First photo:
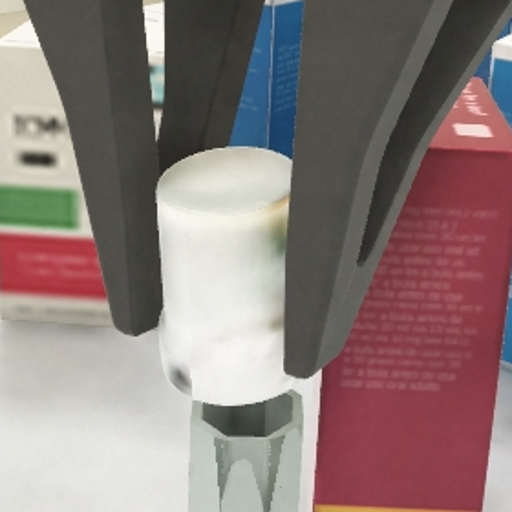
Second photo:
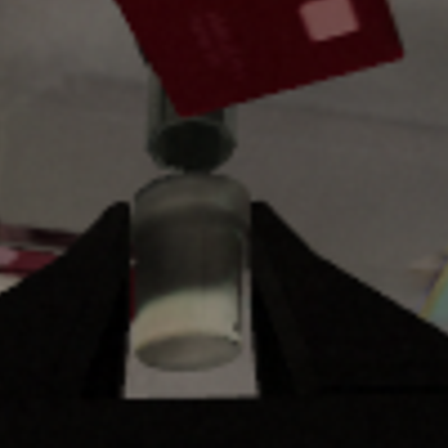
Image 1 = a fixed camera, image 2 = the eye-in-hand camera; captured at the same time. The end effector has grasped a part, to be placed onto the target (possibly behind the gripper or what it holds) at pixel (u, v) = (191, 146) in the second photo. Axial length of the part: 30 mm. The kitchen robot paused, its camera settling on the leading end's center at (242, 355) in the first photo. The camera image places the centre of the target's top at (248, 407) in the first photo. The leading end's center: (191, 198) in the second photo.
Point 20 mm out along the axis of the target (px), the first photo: (253, 285)
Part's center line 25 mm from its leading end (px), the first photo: (231, 208)
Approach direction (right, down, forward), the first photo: [-0.06, 0.96, 0.26]
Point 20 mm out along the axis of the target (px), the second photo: (191, 230)
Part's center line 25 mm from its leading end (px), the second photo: (189, 328)
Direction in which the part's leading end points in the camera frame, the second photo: [-0.01, -0.79, 0.61]
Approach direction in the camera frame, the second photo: [-0.02, -0.66, 0.75]
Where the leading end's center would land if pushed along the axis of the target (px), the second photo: (191, 156)
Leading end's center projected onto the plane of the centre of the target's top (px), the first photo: (239, 418)

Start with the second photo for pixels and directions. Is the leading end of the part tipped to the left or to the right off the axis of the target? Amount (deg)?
Right, 1°

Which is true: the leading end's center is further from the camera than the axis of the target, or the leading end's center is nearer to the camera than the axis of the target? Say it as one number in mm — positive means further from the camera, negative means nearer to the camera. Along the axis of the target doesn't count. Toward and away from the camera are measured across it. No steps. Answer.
2.8

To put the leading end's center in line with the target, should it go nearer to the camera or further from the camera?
Nearer

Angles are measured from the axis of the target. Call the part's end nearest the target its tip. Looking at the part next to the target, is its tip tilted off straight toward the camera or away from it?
Its tip is tilted off toward the camera.

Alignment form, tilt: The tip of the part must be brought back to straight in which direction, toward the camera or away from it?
The tip must be brought back 11° away from the camera.

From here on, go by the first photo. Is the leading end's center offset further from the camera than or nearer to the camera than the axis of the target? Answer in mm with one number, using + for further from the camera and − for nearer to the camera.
-2.6

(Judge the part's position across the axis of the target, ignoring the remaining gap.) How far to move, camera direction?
2.6 mm away from the camera.

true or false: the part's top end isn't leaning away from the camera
true
